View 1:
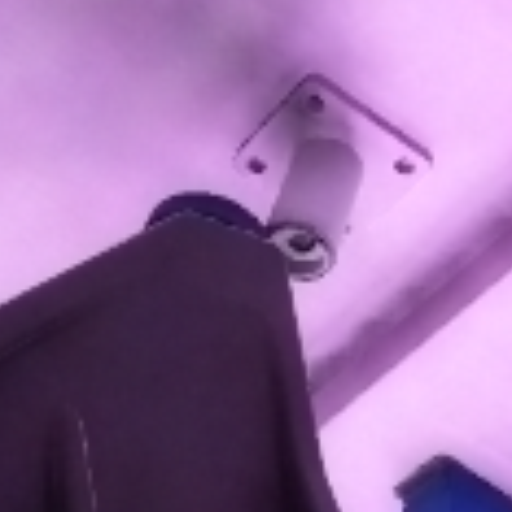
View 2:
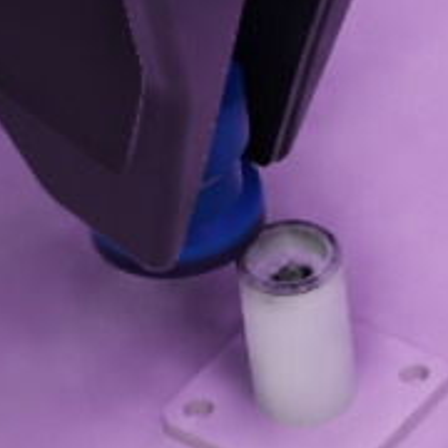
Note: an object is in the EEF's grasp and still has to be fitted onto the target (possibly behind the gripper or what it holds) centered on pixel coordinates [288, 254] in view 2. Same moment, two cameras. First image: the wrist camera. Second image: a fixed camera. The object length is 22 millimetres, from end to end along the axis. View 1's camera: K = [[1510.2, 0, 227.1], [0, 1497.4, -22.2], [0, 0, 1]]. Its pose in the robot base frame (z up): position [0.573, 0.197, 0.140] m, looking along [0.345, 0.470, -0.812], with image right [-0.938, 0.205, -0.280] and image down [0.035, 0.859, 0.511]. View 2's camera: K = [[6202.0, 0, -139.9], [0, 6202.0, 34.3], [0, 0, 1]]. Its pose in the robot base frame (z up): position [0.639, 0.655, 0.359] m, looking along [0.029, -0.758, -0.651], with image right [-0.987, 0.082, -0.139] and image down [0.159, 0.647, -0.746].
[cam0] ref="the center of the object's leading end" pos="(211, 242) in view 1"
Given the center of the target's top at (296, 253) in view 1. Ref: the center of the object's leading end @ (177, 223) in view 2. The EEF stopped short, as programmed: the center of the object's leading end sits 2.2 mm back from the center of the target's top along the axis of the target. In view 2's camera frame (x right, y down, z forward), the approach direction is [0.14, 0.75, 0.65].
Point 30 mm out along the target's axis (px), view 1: (214, 473)
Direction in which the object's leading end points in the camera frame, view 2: [0.14, 0.76, 0.63]
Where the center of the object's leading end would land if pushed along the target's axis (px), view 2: (180, 243)
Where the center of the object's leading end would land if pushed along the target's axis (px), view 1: (217, 229)
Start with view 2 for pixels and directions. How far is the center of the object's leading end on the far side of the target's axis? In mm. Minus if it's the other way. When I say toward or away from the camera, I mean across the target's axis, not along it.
2.8
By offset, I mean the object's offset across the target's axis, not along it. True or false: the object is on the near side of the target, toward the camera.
False
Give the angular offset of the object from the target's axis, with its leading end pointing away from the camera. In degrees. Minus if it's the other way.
-1
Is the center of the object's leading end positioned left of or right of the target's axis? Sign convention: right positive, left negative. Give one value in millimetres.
-8.3
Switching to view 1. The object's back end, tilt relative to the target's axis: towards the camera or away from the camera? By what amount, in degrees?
1 degree towards
